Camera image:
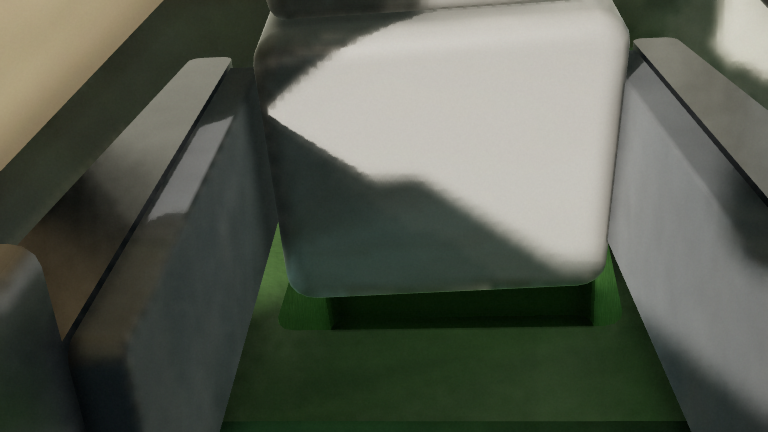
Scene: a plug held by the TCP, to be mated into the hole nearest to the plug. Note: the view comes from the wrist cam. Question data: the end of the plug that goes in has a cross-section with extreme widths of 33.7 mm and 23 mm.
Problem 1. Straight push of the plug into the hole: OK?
No. Turn the plug 4° clockwise, as seen from its back end. Then slide it straight in.
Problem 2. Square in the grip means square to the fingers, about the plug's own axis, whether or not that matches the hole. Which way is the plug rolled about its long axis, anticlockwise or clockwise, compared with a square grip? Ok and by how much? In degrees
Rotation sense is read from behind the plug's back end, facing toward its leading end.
1° clockwise
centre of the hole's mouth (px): [449, 255]
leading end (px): [443, 235]
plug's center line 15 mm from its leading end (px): [437, 119]
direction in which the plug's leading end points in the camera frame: [0.08, 0.83, 0.56]
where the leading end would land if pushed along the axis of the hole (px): [444, 253]
